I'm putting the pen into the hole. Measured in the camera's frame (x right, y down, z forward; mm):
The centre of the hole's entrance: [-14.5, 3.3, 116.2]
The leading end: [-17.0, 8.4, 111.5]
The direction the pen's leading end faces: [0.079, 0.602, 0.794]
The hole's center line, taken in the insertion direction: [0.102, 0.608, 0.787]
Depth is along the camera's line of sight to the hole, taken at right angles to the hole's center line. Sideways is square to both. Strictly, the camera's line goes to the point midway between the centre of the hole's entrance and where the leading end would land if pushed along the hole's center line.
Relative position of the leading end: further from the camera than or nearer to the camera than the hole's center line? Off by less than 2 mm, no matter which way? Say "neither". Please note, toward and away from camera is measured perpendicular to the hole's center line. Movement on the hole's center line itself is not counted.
nearer
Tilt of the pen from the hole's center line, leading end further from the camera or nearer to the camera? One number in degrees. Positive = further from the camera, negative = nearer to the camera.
1
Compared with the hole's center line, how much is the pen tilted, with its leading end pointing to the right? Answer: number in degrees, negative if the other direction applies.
-1
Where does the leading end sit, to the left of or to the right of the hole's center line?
left
